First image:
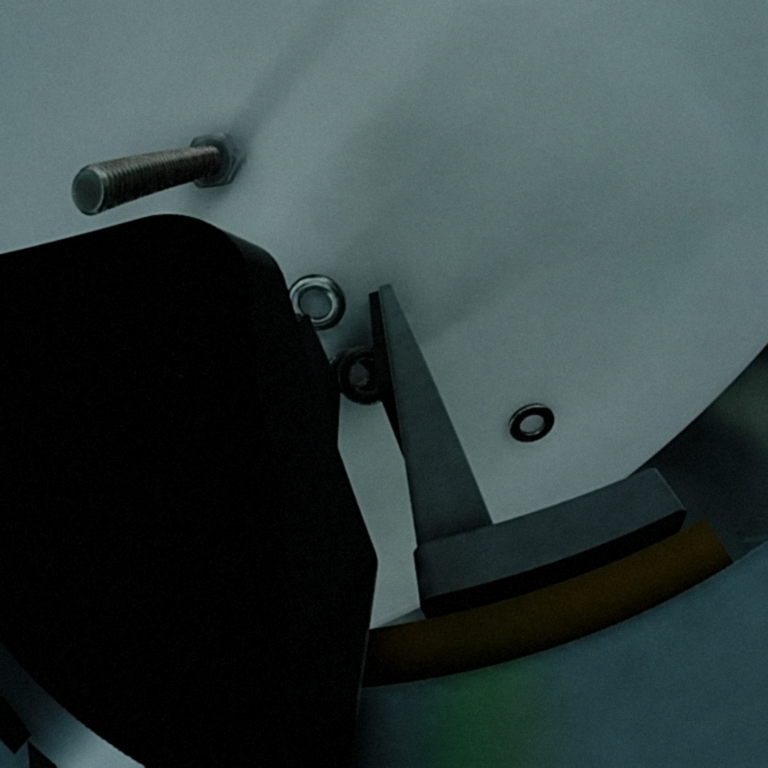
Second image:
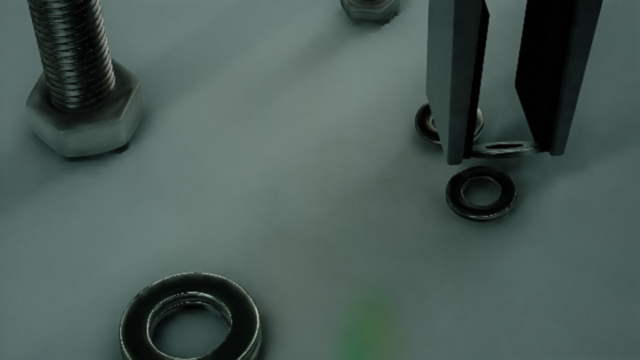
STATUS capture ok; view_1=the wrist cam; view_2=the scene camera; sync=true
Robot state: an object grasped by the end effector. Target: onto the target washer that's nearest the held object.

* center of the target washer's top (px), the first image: (352, 374)
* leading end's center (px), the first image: (367, 375)
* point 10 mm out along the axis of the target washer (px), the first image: (350, 390)
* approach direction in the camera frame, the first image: [0.02, -0.57, 0.82]
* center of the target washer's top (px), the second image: (481, 190)
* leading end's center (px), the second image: (504, 153)
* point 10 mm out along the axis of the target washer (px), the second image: (482, 165)
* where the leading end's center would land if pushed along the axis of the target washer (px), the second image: (503, 176)
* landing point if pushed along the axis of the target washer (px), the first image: (368, 360)
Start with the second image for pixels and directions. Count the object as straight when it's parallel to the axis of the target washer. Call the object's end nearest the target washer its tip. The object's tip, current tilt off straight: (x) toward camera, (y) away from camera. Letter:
x
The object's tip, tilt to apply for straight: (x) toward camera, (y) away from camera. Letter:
y
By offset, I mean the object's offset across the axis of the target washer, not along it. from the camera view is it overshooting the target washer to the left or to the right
to the right
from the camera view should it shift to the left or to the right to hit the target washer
to the left
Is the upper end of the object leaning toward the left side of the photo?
Yes
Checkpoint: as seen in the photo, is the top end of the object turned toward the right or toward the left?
left
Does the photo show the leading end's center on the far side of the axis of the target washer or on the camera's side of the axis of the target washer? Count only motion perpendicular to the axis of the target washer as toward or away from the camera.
far side
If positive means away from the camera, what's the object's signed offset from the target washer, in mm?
+5.6 mm
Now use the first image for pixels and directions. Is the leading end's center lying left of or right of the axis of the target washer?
right
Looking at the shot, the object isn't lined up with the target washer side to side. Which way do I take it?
Left
